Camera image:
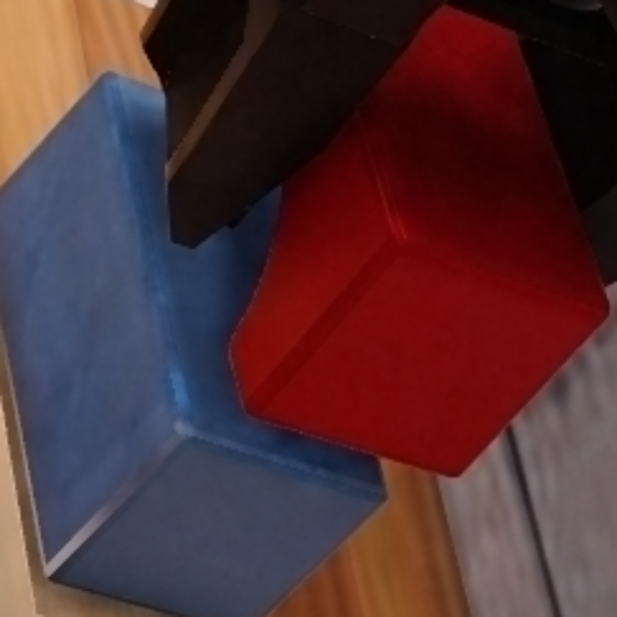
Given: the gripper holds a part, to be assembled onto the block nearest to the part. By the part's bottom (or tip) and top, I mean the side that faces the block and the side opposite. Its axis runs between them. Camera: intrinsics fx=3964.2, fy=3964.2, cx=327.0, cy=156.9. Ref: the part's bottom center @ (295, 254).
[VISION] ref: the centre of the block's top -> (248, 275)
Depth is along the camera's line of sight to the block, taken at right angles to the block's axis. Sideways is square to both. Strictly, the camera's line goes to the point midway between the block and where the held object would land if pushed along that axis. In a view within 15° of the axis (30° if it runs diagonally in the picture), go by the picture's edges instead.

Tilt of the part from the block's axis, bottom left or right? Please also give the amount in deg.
Right, 0.7°

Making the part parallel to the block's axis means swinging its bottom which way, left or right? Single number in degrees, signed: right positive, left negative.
-0.7

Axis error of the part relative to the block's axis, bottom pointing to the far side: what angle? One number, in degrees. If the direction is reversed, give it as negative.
-0.3

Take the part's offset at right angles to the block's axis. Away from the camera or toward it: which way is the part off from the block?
toward

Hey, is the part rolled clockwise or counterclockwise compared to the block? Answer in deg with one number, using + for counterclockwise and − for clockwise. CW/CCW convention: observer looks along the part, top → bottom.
0.7

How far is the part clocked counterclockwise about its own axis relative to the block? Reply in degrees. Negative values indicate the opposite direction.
0.7
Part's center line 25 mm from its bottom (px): (421, 110)
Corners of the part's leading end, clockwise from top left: (141, 34), (344, 108), (458, 487), (239, 420)
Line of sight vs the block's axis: 57.5°
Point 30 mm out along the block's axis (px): (398, 107)
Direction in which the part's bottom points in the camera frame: [-0.57, 0.66, 0.50]
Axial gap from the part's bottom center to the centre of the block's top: 8.2 mm
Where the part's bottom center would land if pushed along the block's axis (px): (255, 299)
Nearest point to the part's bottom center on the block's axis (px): (288, 230)
